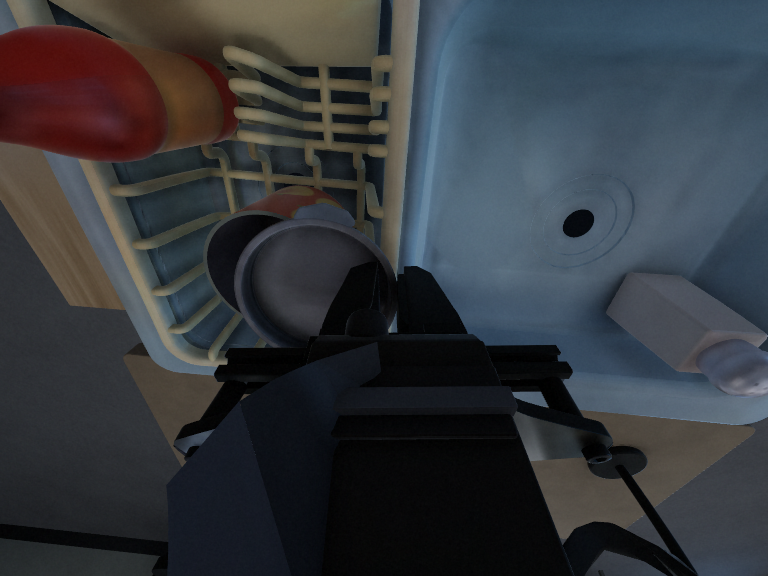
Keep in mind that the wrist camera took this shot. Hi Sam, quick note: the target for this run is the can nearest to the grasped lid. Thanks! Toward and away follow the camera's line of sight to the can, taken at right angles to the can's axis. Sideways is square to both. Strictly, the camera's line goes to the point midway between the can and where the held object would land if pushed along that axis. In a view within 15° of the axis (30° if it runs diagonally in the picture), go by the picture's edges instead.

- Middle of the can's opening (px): [272, 277]
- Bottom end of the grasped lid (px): [321, 289]
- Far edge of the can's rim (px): [248, 317]
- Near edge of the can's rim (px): [302, 228]
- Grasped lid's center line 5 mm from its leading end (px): [319, 294]
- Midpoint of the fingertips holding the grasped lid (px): [388, 288]
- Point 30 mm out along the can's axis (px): [239, 316]
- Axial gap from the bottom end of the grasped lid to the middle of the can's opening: 10 mm
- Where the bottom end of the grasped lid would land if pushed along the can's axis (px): [326, 278]
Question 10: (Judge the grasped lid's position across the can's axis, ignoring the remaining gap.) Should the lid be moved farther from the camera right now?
Yes
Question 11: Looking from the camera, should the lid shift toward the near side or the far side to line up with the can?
Far side
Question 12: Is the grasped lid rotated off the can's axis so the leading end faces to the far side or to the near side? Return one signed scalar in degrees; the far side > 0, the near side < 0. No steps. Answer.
7.2
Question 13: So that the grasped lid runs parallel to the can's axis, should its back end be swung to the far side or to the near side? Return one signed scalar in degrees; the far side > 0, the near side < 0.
7.2
